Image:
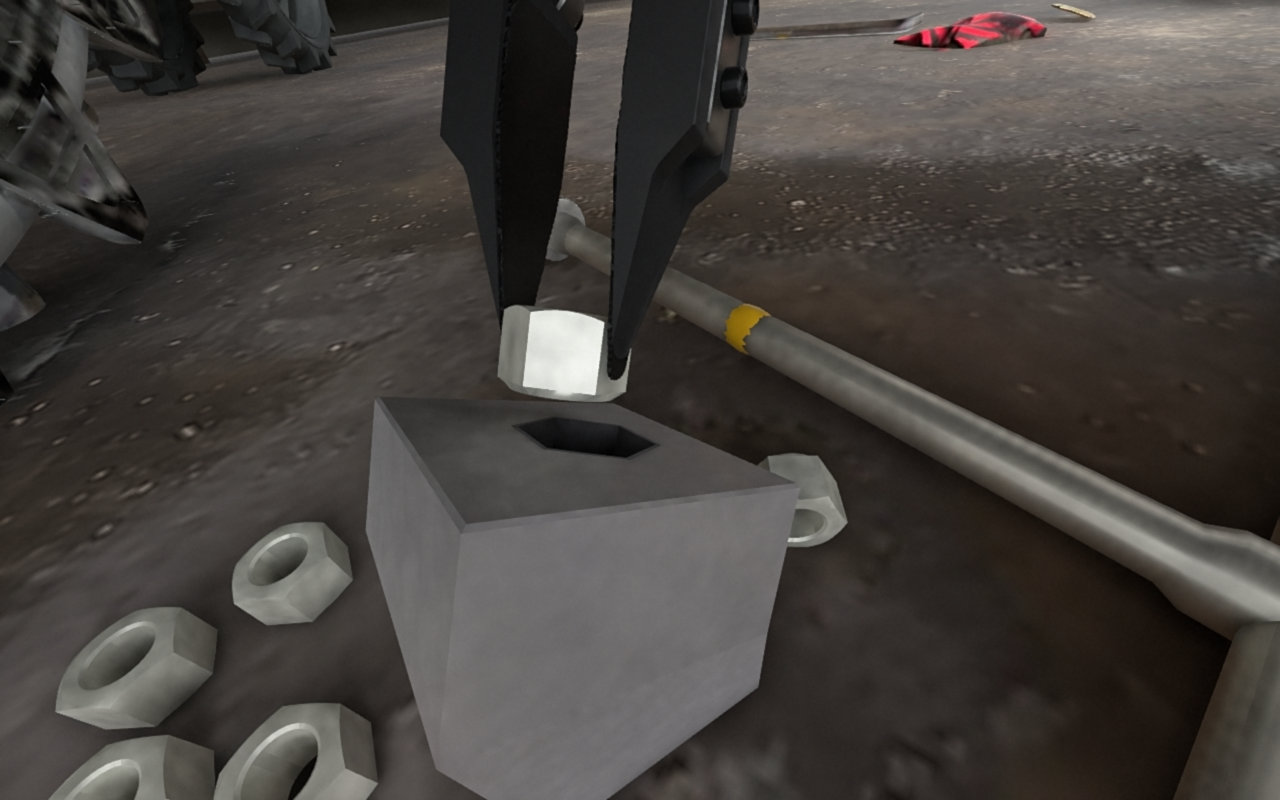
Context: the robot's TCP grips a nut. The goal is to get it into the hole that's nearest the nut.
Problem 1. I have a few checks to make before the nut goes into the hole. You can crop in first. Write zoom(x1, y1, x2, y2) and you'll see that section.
zoom(400, 260, 700, 560)
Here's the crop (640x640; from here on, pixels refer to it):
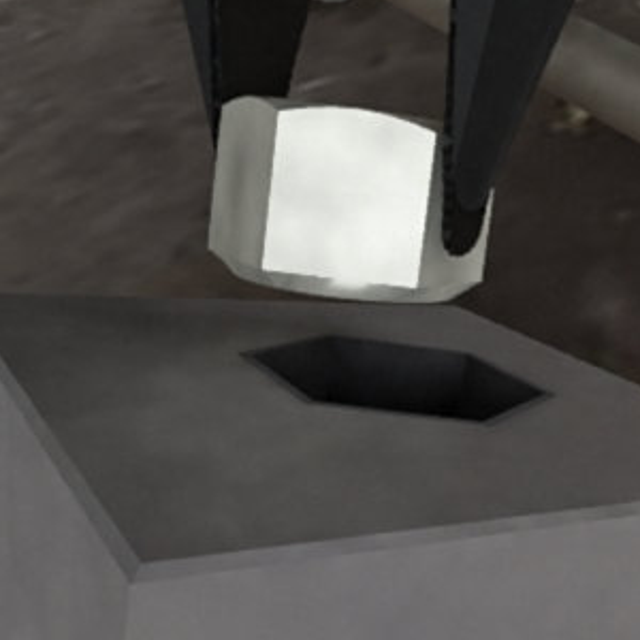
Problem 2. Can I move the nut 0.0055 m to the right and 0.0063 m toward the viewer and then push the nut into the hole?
Not yet. Tilt the nut's rear end 3 degrees toward the viewer, pivoting on its leading end. Then make that move, and guide it straight in.
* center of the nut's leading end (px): [344, 282]
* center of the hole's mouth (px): [400, 374]
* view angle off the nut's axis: 83 degrees
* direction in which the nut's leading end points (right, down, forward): [-0.13, 0.98, 0.12]
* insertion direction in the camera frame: [-0.16, 0.97, 0.17]
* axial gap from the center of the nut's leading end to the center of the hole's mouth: 0.0055 m
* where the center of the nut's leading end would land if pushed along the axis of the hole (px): [335, 346]
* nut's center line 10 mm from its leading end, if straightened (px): [360, 163]
